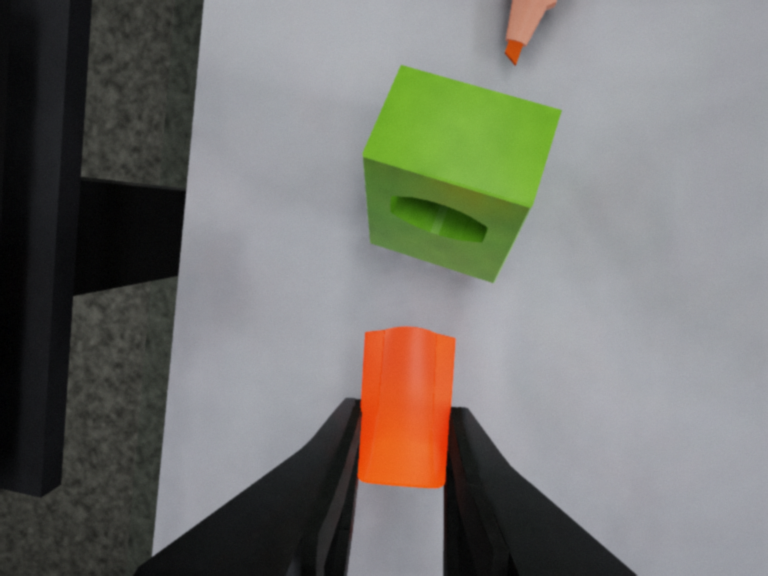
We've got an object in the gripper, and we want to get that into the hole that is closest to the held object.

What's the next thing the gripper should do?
Swing the object's back end 16° to the left and 15° nearer to the camera, pivoting on its leading end. Shift the object 3.0 mm to the left and 14.2 mm nearer to the camera. Then push it straight in.
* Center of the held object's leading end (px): (410, 326)
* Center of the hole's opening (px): (437, 219)
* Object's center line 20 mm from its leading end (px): (406, 402)
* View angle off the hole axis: 63°
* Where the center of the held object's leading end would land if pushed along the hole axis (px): (440, 245)
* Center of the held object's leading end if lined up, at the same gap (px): (405, 307)
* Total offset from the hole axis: 14.5 mm
